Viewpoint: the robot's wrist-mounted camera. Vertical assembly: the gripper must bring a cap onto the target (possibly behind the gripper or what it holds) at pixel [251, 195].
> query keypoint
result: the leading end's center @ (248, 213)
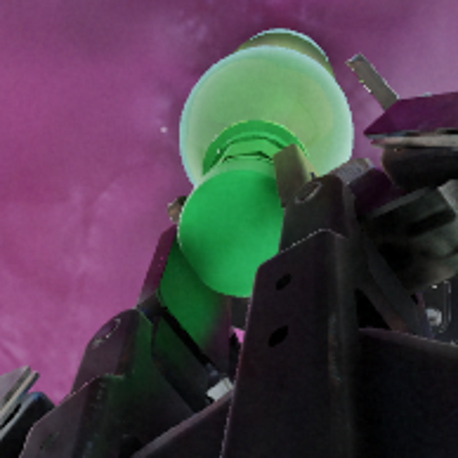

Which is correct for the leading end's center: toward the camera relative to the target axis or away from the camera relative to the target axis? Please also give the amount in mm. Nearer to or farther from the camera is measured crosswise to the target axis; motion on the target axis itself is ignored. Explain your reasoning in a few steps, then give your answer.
Leading end at (248, 213), target at (251, 195)
Gap along the axis ≈ 5.2 mm
Pushed straight on, it lands at (250, 205)
Its miss has a component of 9.6 px away from the camera
Scale that way ≈ 3.67 px/mm
Offset = 9.6 / 3.67 = 2.6 mm
Answer: away, 2.6 mm
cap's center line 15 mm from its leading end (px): (242, 234)
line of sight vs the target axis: 21°
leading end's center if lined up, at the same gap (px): (249, 203)
